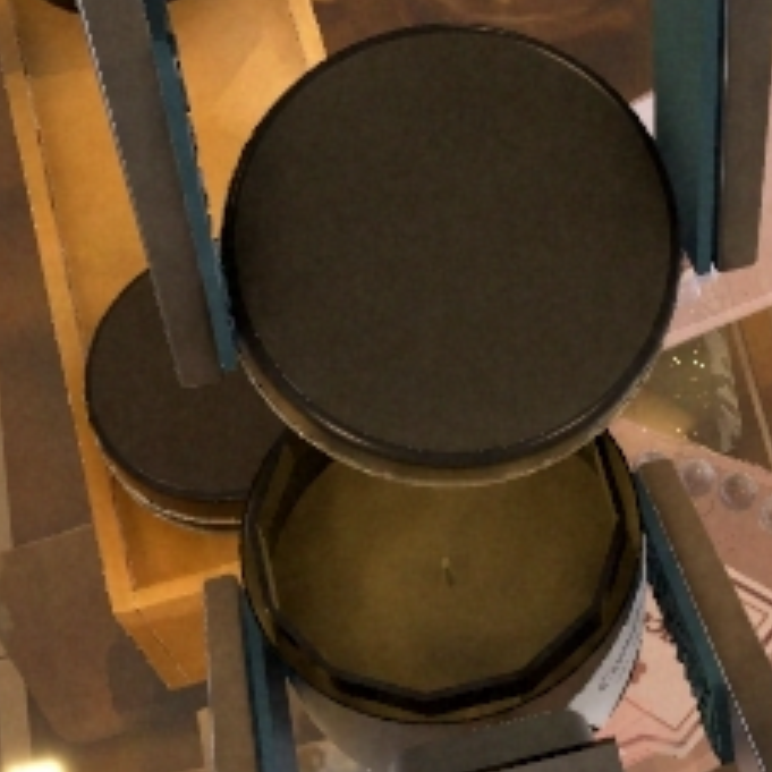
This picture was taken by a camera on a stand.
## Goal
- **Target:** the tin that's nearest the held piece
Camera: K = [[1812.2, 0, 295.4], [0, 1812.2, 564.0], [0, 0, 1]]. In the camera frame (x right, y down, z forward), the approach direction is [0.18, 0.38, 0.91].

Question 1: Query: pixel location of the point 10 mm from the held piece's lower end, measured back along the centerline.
[451, 239]

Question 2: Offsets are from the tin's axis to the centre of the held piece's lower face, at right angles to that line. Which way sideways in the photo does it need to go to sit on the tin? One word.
left

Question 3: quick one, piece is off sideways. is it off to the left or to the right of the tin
to the right

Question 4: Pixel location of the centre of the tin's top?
[432, 521]

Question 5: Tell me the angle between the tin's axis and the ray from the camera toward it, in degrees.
25

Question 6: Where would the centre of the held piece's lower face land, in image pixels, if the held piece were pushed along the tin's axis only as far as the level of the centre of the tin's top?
[465, 361]

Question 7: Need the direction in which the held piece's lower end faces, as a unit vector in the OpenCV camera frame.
[0.02, 0.15, 0.99]

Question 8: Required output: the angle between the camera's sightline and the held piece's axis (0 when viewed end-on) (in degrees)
18

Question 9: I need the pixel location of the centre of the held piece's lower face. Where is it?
[446, 261]

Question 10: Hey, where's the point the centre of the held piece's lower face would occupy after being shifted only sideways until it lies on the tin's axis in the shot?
[409, 434]

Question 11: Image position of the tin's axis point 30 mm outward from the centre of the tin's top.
[409, 434]

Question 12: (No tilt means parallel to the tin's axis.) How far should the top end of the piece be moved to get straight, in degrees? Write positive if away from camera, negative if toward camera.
+16°

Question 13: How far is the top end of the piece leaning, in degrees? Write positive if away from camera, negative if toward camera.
-16°

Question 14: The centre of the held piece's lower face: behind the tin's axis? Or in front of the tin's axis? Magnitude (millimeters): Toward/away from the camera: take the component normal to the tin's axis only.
26 mm behind

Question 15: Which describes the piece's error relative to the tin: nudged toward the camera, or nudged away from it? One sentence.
It's nudged away from the camera.

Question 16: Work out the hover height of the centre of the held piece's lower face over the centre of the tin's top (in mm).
30
